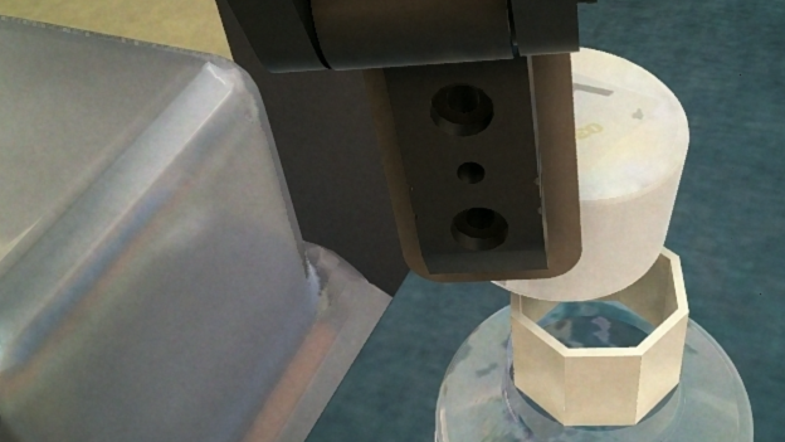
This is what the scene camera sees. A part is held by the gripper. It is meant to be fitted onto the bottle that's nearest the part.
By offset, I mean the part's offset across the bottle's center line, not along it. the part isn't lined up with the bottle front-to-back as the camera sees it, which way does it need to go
forward, toward the camera

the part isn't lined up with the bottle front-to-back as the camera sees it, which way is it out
back, away from the camera

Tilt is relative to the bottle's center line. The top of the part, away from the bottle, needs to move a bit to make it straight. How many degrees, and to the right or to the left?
6° to the left

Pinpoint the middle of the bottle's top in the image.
(596, 285)

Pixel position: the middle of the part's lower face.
(554, 221)

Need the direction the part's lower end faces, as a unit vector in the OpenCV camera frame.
[-0.03, 0.72, 0.69]

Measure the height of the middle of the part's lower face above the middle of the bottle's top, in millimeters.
5.0 mm

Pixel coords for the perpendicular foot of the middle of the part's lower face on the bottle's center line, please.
(597, 263)

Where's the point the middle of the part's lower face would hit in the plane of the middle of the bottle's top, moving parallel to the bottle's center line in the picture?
(555, 244)
